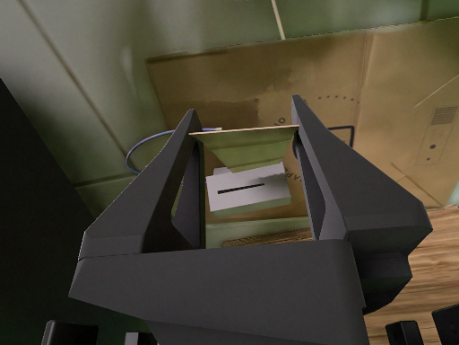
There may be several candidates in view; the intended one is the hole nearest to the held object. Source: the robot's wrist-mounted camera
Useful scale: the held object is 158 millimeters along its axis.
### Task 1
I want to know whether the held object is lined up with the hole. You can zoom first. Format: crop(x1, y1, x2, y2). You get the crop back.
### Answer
crop(180, 0, 410, 230)
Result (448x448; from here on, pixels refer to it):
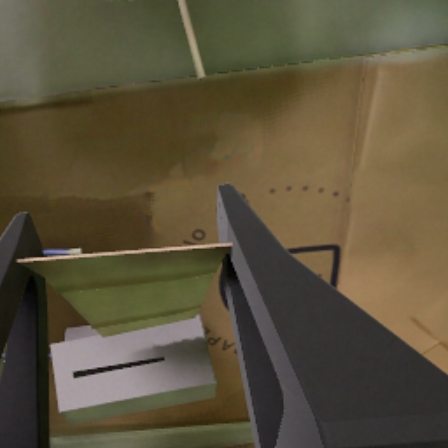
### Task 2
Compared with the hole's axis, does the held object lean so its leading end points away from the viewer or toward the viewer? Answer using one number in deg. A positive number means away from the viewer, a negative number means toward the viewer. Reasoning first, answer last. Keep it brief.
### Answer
If it were straight, the held object would be seen about 22° from end-on
It's seen about 6° from end-on
Its rear end leans 22 - 6 = 16° toward the viewer, so its leading end points away from the viewer
Final answer: 16
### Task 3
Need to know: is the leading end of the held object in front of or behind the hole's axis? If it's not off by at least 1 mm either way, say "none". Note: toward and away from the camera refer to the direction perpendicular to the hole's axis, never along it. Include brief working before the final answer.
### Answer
Leading end at (148, 327), hole at (118, 366)
Gap along the axis ≈ 22.5 mm
Pushed straight in, it lands at (152, 343)
Its miss has a component of 12.4 px away from the viewer
Scale that way ≈ 1.86 px/mm
Offset = 12.4 / 1.86 = 6.7 mm
Final answer: Behind
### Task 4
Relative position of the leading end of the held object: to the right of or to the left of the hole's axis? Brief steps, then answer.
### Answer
Leading end at (148, 327), hole at (118, 366)
Gap along the axis ≈ 22.5 mm
Pushed straight in, it lands at (152, 343)
Its miss has a component of 39.1 px to the right
Scale that way ≈ 1.97 px/mm
Offset = 39.1 / 1.97 = 19.8 mm
Final answer: Right
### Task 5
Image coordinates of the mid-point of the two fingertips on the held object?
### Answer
(124, 217)
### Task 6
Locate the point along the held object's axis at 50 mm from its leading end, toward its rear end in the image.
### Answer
(144, 313)
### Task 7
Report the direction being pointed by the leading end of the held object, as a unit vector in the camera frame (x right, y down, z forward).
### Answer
[0.12, 0.09, 0.99]
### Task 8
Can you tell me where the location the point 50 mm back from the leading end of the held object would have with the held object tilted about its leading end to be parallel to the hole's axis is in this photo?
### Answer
(139, 281)
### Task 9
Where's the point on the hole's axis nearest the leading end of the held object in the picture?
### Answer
(112, 351)
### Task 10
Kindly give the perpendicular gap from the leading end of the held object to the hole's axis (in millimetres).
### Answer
21.0 mm
